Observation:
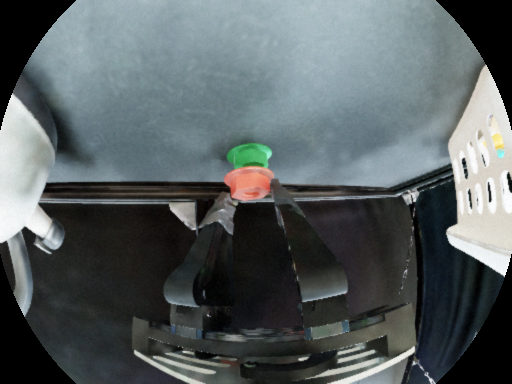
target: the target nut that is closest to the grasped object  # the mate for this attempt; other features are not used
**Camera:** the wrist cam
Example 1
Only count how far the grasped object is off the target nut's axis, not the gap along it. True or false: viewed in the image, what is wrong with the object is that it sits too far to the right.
False
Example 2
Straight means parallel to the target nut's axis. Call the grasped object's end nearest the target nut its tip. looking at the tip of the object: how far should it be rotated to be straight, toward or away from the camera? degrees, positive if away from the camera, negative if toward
-5°
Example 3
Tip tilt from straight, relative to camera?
5° away from the camera.
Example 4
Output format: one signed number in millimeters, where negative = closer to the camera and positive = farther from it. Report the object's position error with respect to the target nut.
-6
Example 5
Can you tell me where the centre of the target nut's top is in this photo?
[250, 169]
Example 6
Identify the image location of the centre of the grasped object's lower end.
[248, 177]
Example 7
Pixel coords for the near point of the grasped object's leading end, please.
[247, 165]
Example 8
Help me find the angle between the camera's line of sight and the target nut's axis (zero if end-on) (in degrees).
68°
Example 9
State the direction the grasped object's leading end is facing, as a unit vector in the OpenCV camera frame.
[-0.11, -0.94, 0.33]
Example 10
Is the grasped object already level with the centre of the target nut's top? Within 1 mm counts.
no
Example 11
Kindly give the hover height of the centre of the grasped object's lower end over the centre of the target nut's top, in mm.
8 mm
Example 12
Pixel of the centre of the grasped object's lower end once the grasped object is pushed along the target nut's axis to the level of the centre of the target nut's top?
[247, 166]
